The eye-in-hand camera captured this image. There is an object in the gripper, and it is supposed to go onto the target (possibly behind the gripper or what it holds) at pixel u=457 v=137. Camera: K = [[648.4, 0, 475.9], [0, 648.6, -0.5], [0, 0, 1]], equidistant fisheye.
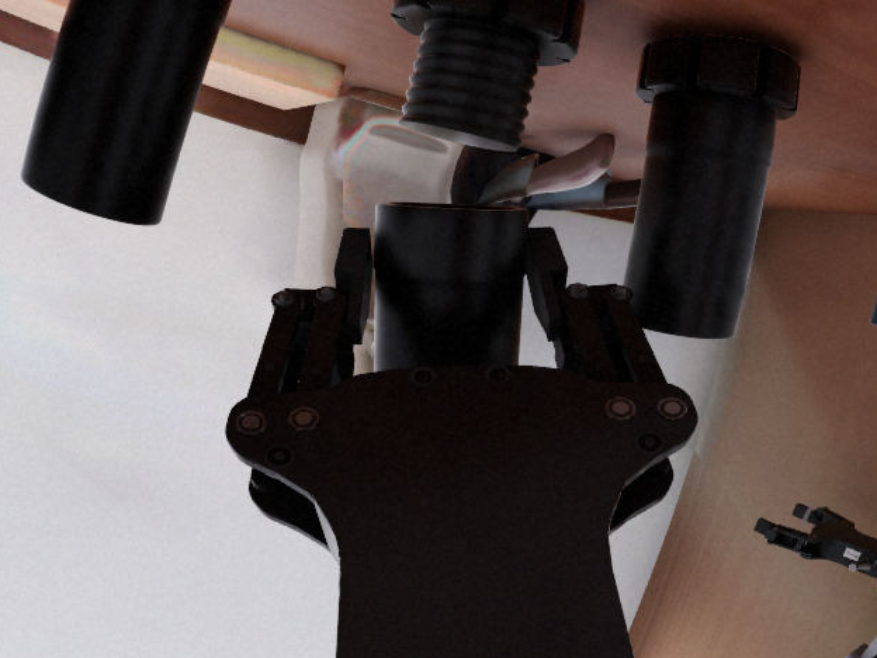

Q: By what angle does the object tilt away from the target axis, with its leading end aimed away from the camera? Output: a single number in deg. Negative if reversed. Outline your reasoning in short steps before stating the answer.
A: If it were straight, the object would be seen about 91° from end-on
It's seen about 92° from end-on
Its back end leans 92 - 91 = 1° further from the camera, so its leading end points nearer to the camera
So: -1
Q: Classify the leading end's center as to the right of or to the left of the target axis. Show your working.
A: Leading end at [452, 206], target at [457, 137]
Gap along the axis ≈ 19.3 mm
Pushed straight on, it lands at [467, 140]
Its miss has a component of 10.4 px to the right
Scale that way ≈ 3.51 px/mm
Offset = 10.4 / 3.51 = 3.0 mm
So: Right
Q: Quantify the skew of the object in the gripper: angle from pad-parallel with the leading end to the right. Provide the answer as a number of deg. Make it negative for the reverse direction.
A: 2
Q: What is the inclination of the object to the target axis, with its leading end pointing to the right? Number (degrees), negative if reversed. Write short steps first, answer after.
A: Leading end at [452, 206]
30 mm back along its center line: [448, 308]
If it were straight, that would be at [428, 306]
The difference has a component of 20.0 px to the right
At about 3.55 px/mm, that's 20.0 / 3.55 = 5.6 mm
Its back end leans asin(5.6 / 30) = 11° that way, so its leading end points to the left
So: -11
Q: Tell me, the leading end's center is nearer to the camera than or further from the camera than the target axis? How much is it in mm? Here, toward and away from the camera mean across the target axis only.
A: Can't tell exactly from this view: probably between 8.0 mm nearer and 10.0 mm further. A closer look or another angle would help.
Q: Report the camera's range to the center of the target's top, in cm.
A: 18.5 cm
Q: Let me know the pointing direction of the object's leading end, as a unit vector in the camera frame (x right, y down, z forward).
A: [0.04, -0.96, 0.28]
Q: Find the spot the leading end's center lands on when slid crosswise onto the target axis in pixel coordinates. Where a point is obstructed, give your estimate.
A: [442, 203]
